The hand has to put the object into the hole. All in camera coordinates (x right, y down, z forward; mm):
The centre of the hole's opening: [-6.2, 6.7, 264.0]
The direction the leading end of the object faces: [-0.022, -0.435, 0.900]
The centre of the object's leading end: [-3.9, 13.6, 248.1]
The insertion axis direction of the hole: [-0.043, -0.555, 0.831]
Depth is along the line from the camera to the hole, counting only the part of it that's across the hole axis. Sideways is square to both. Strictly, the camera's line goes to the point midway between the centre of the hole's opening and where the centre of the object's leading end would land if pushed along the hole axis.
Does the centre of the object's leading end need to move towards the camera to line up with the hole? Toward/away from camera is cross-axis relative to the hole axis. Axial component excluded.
No

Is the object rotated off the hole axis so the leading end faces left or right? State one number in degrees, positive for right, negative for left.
1.0

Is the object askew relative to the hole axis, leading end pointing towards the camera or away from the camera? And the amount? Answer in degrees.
Away, 8.0 deg

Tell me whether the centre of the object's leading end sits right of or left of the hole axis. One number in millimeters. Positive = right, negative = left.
1.6
